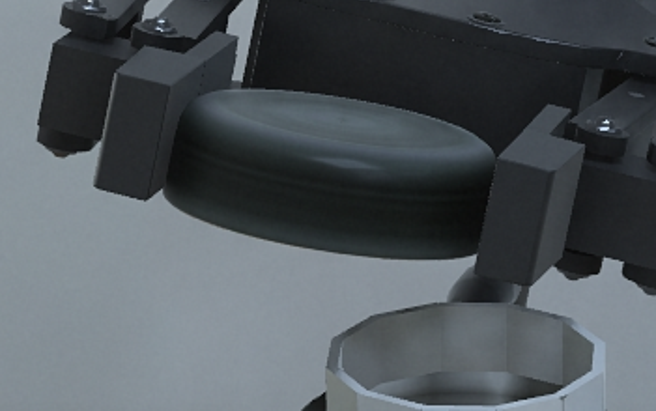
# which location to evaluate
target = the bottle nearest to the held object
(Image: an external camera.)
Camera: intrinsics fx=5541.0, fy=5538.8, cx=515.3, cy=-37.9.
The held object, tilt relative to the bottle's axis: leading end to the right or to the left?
Left

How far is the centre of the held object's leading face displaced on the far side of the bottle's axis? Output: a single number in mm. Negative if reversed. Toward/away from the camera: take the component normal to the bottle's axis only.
4.1

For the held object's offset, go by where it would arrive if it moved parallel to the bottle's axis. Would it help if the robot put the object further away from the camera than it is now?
No

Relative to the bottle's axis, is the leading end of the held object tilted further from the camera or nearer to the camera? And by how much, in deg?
11 deg nearer

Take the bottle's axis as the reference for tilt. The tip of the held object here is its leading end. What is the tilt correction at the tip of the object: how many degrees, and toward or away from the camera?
11° away from the camera
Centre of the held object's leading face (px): (325,220)
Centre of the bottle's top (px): (466,355)
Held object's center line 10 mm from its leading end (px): (338,142)
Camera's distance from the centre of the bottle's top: 69.7 cm
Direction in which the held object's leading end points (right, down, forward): [-0.16, 0.98, 0.14]
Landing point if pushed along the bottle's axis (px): (327,344)
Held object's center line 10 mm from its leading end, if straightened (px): (324,145)
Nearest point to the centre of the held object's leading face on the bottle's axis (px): (465,230)
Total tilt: 14 deg
